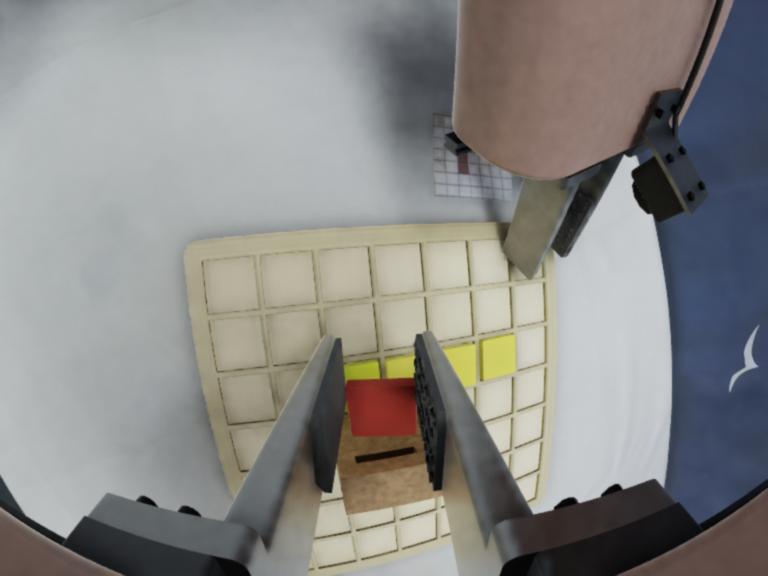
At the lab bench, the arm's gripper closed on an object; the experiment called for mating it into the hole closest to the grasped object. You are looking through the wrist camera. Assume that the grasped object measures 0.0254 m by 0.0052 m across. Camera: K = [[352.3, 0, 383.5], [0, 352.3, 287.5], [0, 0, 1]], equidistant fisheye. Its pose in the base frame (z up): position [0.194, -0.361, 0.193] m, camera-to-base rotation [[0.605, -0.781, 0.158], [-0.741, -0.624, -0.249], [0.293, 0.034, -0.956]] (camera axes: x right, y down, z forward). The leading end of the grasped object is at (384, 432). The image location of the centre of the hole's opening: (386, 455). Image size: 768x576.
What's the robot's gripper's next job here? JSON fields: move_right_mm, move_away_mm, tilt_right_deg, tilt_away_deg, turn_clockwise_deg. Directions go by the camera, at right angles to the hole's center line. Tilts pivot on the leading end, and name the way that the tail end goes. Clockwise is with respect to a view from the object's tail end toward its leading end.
{"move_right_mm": -0.2, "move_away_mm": 3.7, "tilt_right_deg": 0, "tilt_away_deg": 19, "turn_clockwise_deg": -14}

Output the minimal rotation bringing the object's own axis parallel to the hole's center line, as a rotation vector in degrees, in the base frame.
[-13, 13, -5]

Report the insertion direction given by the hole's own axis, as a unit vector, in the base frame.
[-0.72, -0.69, 0.00]
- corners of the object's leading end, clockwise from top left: (353, 428), (416, 426), (416, 435), (352, 437)
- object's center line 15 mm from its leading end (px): (382, 404)
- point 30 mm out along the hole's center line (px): (380, 390)
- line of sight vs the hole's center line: 59.5°
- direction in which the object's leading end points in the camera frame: [0.06, 0.92, 0.38]
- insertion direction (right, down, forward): [0.08, 1.00, 0.06]
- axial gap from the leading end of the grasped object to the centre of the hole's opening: 13.0 mm
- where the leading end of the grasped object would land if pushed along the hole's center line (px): (386, 459)
